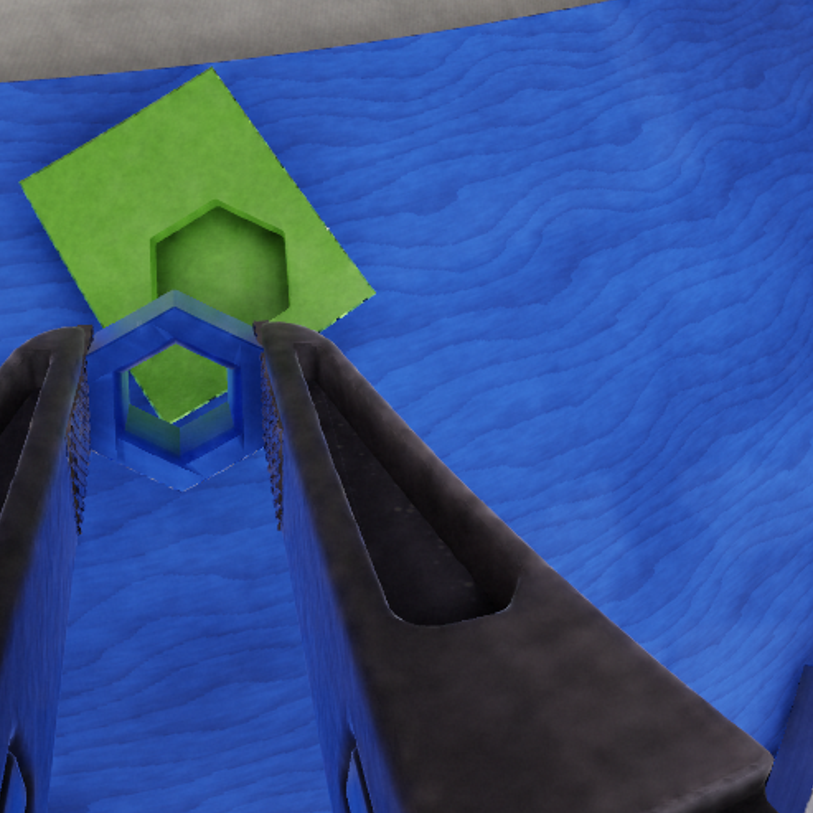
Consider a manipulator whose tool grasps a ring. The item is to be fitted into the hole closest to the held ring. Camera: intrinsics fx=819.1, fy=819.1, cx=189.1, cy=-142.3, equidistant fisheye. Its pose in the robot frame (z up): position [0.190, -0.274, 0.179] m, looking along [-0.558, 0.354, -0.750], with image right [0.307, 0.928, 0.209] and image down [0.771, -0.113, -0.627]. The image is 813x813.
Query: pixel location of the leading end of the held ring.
[177, 375]

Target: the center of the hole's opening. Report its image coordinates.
[218, 273]

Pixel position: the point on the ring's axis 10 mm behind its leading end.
[178, 398]

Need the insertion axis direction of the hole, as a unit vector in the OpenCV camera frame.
[0.10, 0.56, 0.82]

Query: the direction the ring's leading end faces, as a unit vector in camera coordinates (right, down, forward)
[-0.02, 0.35, 0.94]

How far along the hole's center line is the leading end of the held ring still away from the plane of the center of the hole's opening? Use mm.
Unclear when looking along the axis: probably 17 to 32 mm. A look from the side would settle it.

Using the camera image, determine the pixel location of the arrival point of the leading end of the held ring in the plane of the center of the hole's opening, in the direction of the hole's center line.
[197, 369]

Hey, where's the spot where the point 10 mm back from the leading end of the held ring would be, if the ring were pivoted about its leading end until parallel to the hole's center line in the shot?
[167, 378]

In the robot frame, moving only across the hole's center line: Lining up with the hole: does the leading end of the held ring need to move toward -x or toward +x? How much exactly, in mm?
-x, 14 mm

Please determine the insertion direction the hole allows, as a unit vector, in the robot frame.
[0.00, 0.32, -0.95]

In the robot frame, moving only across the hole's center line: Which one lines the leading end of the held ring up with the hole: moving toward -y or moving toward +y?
+y

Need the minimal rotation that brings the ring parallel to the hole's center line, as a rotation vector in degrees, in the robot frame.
[2, -14, -5]

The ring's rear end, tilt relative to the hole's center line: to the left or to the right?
Right

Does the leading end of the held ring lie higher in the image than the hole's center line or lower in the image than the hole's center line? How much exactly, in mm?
Lower, 16 mm

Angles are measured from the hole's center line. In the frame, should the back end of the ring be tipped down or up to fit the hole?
up

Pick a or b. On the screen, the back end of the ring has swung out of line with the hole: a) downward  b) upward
a

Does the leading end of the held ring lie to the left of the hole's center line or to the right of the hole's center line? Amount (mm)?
Left, 3 mm
